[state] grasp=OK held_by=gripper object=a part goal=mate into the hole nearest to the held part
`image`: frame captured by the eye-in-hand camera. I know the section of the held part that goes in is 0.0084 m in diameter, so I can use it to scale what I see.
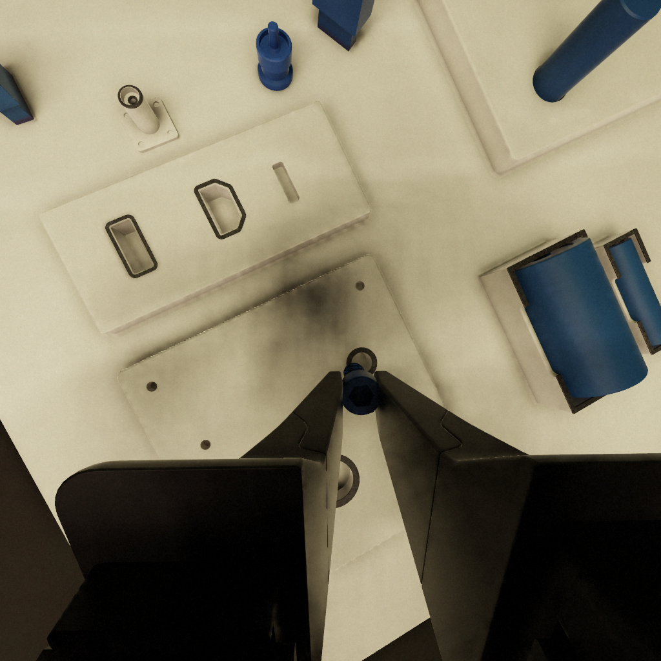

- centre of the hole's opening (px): (361, 363)
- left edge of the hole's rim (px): (351, 363)
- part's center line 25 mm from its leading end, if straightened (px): (368, 381)
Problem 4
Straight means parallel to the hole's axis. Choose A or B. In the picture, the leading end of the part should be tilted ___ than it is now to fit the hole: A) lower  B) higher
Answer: A
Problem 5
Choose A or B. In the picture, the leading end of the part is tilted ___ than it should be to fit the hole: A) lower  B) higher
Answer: B
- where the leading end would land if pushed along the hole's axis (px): (351, 371)
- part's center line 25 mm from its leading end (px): (359, 391)
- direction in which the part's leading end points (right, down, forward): [0.00, -0.12, 0.99]
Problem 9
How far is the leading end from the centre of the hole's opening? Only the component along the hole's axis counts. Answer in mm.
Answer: Hard to tell when looking along the axis: about 1 to 15 mm. A side view would help.
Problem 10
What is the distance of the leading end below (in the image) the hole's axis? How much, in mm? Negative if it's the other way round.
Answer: 3.3
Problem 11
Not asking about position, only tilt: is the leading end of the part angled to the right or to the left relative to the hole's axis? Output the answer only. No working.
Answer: right
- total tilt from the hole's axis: 10°
